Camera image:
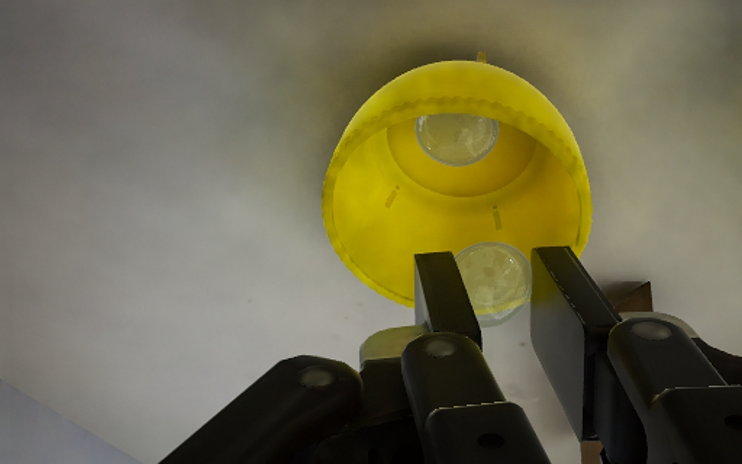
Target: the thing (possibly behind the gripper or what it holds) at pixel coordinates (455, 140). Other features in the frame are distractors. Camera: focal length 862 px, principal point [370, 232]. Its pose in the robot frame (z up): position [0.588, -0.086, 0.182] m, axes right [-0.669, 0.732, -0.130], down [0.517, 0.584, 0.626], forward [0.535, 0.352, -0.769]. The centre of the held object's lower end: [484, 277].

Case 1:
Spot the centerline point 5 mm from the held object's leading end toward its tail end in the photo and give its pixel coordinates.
[489, 292]
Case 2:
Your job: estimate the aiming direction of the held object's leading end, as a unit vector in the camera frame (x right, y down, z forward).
[-0.08, -0.56, 0.82]
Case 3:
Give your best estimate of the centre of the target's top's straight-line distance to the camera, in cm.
20.4 cm
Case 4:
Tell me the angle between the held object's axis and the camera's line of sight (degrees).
39 degrees
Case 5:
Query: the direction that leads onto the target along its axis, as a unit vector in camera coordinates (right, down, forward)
[0.13, -0.63, 0.77]
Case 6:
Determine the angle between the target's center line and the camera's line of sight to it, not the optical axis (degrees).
33 degrees
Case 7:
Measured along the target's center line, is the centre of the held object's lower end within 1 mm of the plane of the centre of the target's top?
No
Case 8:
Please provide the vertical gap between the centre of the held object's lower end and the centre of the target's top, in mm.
39.7 mm
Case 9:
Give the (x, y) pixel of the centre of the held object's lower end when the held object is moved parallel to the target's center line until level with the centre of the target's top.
[489, 166]
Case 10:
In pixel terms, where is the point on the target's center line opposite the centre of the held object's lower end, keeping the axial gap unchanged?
[444, 249]
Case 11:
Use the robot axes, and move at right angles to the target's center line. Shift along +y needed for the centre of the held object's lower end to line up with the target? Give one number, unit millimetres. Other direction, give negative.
-10.6
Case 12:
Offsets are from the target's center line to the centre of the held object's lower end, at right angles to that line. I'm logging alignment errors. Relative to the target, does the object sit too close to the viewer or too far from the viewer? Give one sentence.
It sits too far from the viewer.
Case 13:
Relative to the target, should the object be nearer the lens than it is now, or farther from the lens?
Nearer
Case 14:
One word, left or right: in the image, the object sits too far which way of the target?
right
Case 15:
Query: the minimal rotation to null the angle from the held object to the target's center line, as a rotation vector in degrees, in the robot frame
[5, 12, 0]
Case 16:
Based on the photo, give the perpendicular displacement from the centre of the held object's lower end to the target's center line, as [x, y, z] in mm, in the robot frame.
[0.9, -10.6, 0.0]
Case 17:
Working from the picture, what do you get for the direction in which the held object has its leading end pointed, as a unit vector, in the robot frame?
[0.20, -0.09, -0.98]
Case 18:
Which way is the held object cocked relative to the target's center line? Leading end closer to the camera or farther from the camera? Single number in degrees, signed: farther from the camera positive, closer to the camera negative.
5
